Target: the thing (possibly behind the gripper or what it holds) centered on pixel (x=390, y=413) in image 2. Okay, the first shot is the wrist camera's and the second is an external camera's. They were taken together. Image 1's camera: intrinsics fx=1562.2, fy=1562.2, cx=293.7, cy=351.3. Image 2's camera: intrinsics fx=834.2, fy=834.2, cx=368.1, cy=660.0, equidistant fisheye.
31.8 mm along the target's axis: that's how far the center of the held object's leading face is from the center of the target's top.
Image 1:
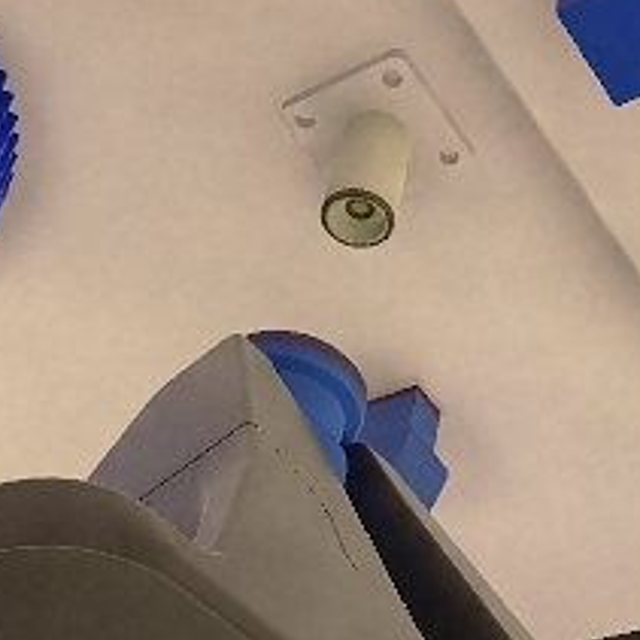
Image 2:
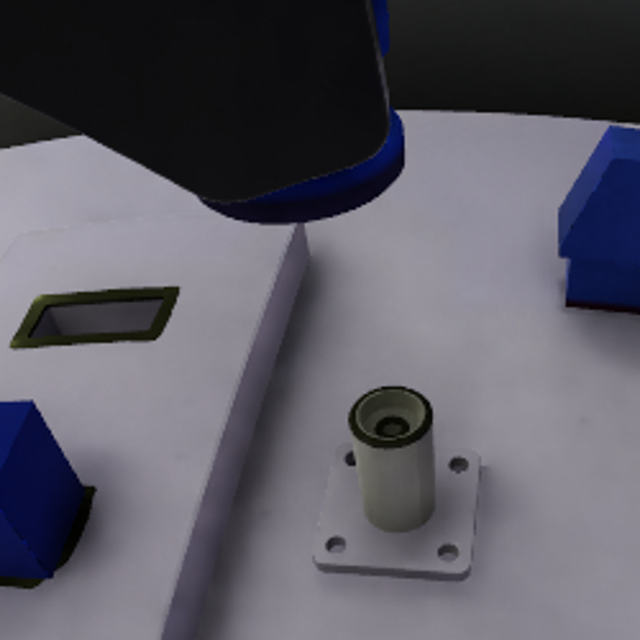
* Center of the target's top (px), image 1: [357, 221]
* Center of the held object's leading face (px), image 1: [293, 380]
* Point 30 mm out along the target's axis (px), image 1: [310, 419]
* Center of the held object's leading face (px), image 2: [298, 170]
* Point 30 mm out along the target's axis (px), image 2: [361, 146]
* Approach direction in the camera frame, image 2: [0.09, 0.44, 0.89]
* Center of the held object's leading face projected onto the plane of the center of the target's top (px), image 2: [348, 463]
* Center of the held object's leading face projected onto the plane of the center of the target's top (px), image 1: [346, 168]
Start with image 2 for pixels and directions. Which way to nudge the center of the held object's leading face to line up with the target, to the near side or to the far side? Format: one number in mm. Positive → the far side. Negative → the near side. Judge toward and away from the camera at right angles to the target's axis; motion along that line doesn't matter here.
5.8
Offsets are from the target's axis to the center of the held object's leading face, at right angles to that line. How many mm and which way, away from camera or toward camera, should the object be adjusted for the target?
5.8 mm away from the camera.
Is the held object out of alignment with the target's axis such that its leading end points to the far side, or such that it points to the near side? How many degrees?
Far side, 1°
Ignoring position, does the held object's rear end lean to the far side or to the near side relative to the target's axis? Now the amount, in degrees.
Near side, 1°
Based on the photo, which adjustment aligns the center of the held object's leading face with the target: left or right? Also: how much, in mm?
Right, 4.6 mm
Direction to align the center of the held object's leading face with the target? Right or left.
Right
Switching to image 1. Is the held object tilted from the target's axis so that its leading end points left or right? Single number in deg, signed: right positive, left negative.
1
